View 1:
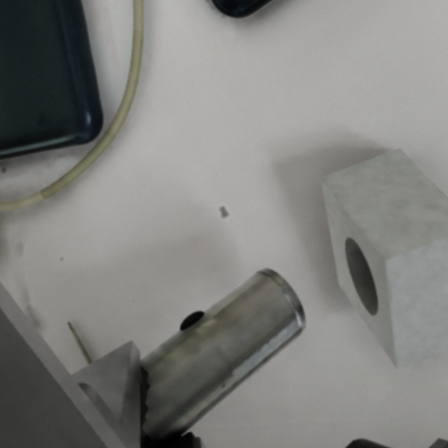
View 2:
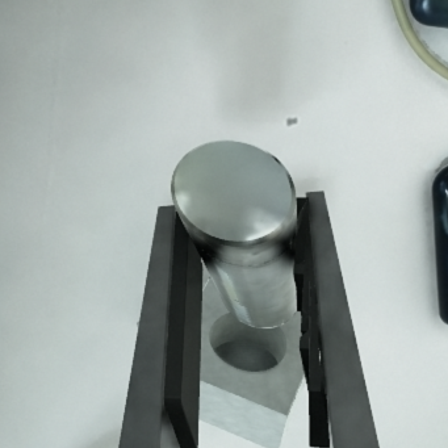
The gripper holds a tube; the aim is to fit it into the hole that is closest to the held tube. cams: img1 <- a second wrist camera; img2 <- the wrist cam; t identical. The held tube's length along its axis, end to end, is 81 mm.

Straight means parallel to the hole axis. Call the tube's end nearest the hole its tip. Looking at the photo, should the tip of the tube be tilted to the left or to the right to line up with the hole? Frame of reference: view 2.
To the left.
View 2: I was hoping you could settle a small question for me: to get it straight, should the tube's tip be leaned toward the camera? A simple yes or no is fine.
Yes
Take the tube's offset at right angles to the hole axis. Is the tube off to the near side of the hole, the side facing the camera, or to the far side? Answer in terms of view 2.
far
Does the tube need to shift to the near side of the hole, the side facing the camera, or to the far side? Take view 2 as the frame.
near
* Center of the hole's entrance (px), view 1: [361, 277]
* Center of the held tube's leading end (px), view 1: [282, 302]
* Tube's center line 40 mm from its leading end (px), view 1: [169, 387]
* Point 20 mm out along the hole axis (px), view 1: [296, 302]
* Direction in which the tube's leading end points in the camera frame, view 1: [0.72, -0.58, 0.38]
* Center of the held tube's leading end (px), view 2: [259, 295]
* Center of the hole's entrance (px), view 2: [247, 340]
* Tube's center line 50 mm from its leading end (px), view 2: [250, 237]
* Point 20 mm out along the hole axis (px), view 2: [253, 303]
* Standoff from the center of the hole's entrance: 24 mm
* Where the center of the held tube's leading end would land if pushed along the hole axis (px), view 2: [252, 339]
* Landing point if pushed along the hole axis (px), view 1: [359, 271]
